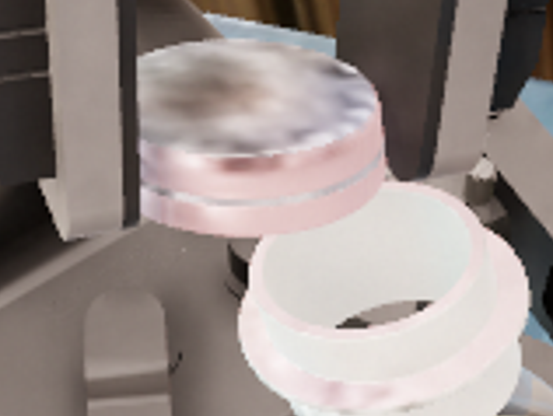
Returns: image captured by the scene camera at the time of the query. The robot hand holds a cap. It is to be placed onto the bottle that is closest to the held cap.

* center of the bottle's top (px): [365, 254]
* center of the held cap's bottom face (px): [243, 166]
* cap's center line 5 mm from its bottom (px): [244, 121]
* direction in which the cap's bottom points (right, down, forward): [-0.02, 0.85, 0.52]
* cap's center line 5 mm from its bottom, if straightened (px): [232, 126]
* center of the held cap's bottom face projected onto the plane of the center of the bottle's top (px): [269, 255]
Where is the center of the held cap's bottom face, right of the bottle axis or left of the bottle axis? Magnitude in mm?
left, 9.8 mm
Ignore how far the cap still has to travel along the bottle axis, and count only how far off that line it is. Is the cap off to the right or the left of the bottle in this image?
The left
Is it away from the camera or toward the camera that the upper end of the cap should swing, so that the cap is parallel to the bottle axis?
toward
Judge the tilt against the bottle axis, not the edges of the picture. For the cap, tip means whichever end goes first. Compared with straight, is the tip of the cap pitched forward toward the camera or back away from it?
The tip is pitched forward toward the camera.
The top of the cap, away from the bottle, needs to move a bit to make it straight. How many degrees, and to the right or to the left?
14.2° to the left
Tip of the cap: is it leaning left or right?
Left.
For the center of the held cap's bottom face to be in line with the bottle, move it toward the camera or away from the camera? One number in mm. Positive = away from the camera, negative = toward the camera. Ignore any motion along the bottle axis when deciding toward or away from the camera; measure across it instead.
-3.6
